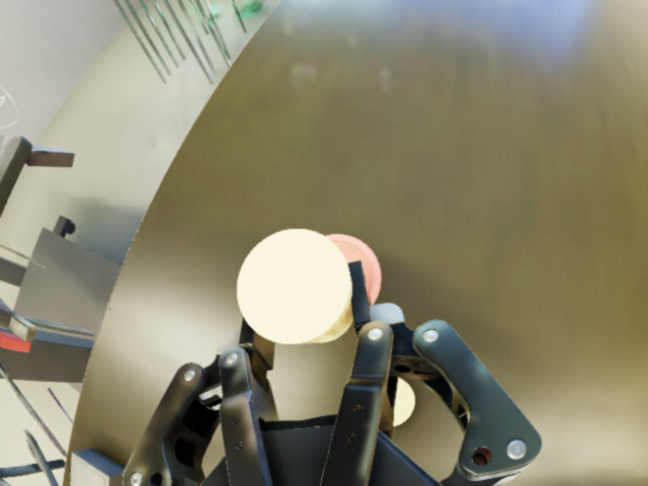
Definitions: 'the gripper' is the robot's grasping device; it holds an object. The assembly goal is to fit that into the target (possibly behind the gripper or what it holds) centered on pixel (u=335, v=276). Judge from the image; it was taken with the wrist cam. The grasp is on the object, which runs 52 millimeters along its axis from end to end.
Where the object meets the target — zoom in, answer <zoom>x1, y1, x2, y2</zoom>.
<zoom>190, 210, 410, 430</zoom>
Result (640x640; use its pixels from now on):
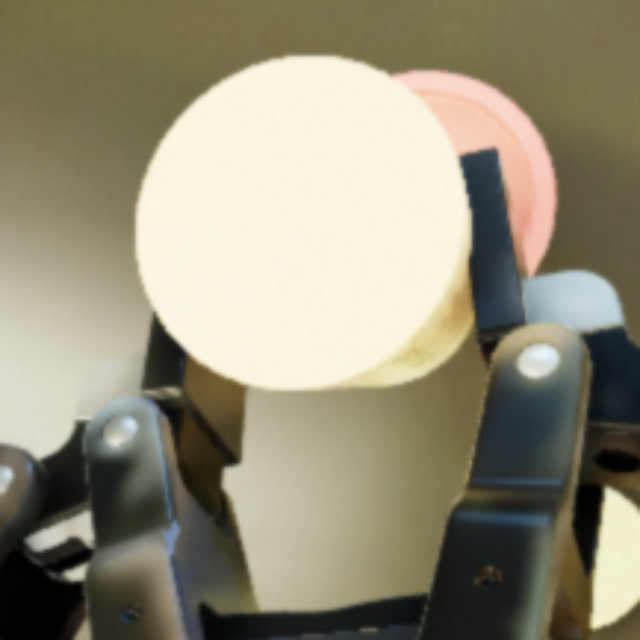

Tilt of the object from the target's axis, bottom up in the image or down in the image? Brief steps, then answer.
Bottom at (379, 283)
50 mm back along its center line: (296, 219)
If it were straight, that would be at (325, 229)
The difference has a component of 10.6 px up in the image
At about 7.33 px/mm, that's 10.6 / 7.33 = 1.4 mm
Its top leans asin(1.4 / 50) = 2° that way, so its bottom points down in the image
Answer: down

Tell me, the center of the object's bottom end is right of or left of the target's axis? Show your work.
Bottom at (379, 283), target at (421, 194)
Gap along the axis ≈ 17.2 mm
Pushed straight in, it lands at (392, 296)
Its miss has a component of 30.1 px left
Scale that way ≈ 4.98 px/mm
Offset = 30.1 / 4.98 = 6.0 mm
Answer: left

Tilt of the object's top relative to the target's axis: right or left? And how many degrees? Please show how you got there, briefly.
Bottom at (379, 283)
50 mm back along its center line: (296, 219)
If it were straight, that would be at (325, 229)
The difference has a component of 29.3 px left
At about 7.37 px/mm, that's 29.3 / 7.37 = 4.0 mm
Its top leans asin(4.0 / 50) = 5° that way, so its bottom points right
Answer: left, 5°

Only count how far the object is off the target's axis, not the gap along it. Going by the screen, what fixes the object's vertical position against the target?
Bring it higher

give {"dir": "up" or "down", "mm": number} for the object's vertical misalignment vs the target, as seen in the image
{"dir": "down", "mm": 20.7}

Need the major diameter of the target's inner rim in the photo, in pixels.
225 px

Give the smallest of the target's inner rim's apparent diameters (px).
215 px

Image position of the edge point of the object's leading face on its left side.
(280, 286)

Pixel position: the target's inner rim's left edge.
(310, 198)

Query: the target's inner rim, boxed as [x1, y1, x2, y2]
[311, 88, 534, 306]

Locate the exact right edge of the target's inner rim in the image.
(535, 190)

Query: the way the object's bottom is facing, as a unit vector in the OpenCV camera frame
[0.21, 0.35, 0.91]

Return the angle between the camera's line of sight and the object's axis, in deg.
16°
